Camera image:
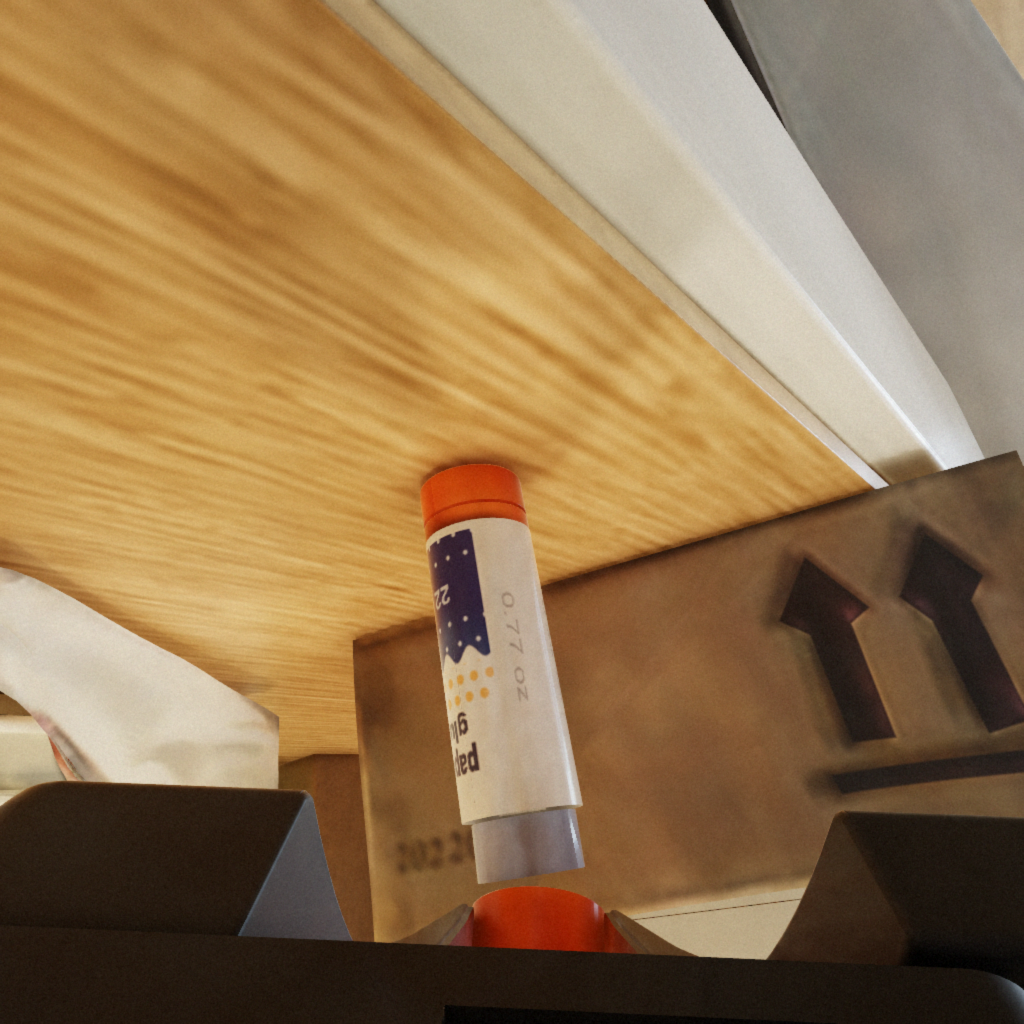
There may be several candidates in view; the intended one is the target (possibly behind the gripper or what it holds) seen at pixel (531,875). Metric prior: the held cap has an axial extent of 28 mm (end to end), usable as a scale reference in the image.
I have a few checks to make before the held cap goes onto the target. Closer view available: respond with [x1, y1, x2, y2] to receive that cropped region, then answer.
[450, 820, 640, 1010]
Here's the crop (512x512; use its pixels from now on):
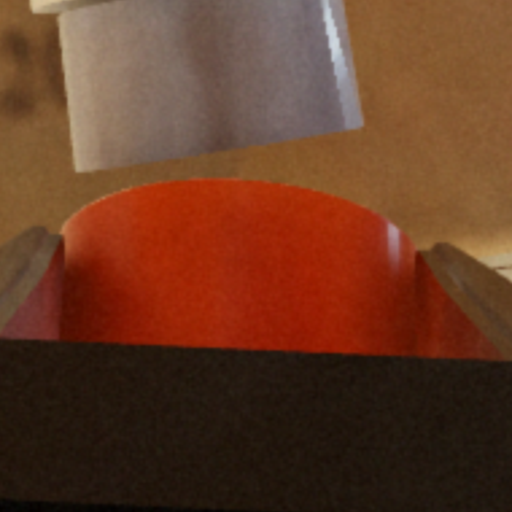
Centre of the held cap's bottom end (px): [238, 257]
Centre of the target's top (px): [220, 149]
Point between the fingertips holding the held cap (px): [219, 288]
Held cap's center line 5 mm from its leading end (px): [236, 331]
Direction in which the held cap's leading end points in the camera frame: [0.06, -0.65, 0.76]
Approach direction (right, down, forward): [-0.14, -0.90, 0.42]
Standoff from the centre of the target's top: 0.7 cm
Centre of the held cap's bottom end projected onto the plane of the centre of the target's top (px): [223, 149]
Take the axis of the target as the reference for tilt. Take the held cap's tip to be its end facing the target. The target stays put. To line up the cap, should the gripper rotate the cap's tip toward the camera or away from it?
Rotate the tip 25° toward the camera.
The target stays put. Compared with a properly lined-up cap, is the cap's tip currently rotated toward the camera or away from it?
The tip is rotated 25° away from the camera.
